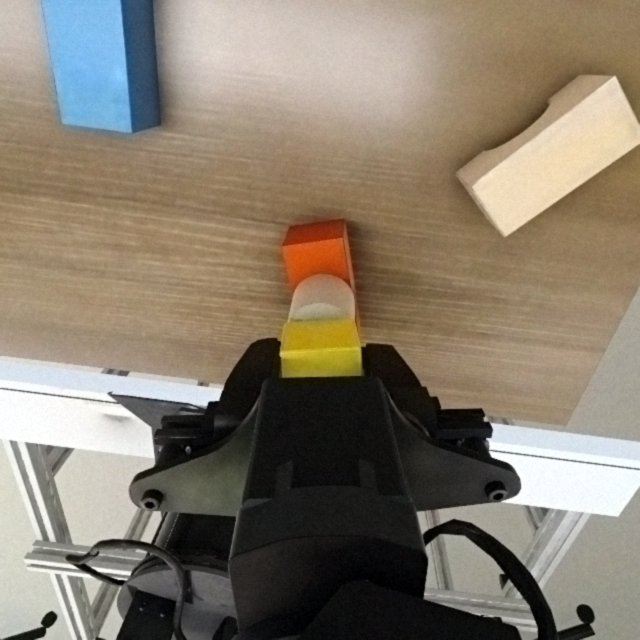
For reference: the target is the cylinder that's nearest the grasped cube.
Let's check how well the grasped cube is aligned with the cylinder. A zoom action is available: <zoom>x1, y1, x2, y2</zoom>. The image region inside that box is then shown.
<zoom>280, 280, 410, 410</zoom>
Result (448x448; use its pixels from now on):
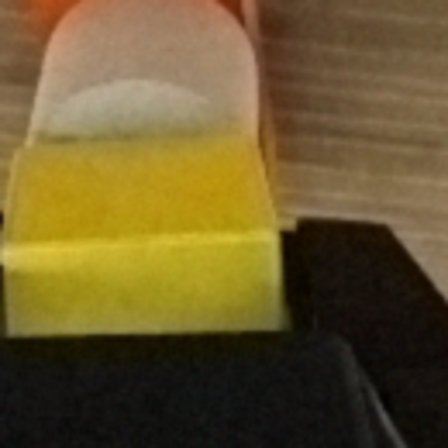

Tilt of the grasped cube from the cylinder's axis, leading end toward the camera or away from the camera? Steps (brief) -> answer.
Leading end at (141, 248)
20 mm back along its center line: (143, 323)
If it were straight, that would be at (131, 348)
The difference has a component of 23.9 px toward the camera
At about 7.16 px/mm, that's 23.9 / 7.16 = 3.3 mm
Its tail end leans asin(3.3 / 20) = 9° that way, so its leading end points away from the camera
Final answer: Away

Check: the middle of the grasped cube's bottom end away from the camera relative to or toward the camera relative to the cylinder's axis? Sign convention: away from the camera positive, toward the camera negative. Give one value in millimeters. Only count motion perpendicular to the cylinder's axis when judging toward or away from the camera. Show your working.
Leading end at (141, 248), cylinder at (138, 187)
Gap along the axis ≈ 4.1 mm
Pushed straight on, it lands at (143, 229)
Its miss has a component of 41.7 px away from the camera
Scale that way ≈ 6.73 px/mm
Offset = 41.7 / 6.73 = 6.2 mm
Final answer: 6.2

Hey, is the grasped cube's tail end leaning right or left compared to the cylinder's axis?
Right
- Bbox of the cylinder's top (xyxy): [19, 81, 257, 285]
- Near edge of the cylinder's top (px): (149, 80)
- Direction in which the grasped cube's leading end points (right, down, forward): [-0.01, -0.35, 0.94]
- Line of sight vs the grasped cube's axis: 25 degrees
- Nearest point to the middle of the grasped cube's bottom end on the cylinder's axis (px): (136, 205)
